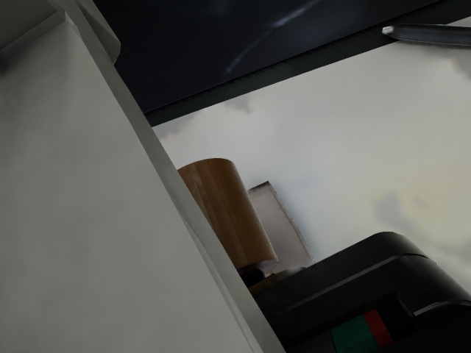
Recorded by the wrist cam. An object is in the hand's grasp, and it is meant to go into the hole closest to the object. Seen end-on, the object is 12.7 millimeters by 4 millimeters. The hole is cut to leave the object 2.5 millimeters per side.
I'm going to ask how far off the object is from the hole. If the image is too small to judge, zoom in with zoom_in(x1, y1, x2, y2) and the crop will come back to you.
zoom_in(170, 230, 290, 350)
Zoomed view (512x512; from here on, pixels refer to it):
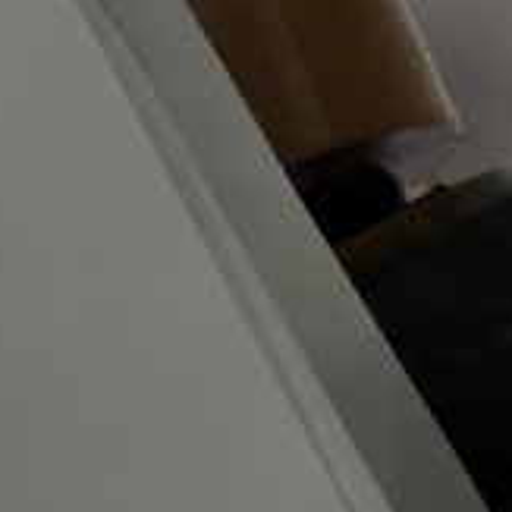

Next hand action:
Swing the object's back end 3° to the near side, pivoting on its leading end. Twist it 11° clockwise, as seen from its back end. Move the object 4 mm left and 2 mm to the far side. Then push it straight in.
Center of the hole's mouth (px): [283, 215]
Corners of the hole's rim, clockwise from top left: [167, 258], [367, 161], [395, 174], [206, 266]
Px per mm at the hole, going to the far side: 2.6
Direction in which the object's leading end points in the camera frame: [-0.40, -0.84, 0.38]

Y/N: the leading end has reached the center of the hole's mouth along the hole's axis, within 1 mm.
Yes
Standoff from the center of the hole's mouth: 1 mm
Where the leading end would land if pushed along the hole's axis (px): [323, 193]
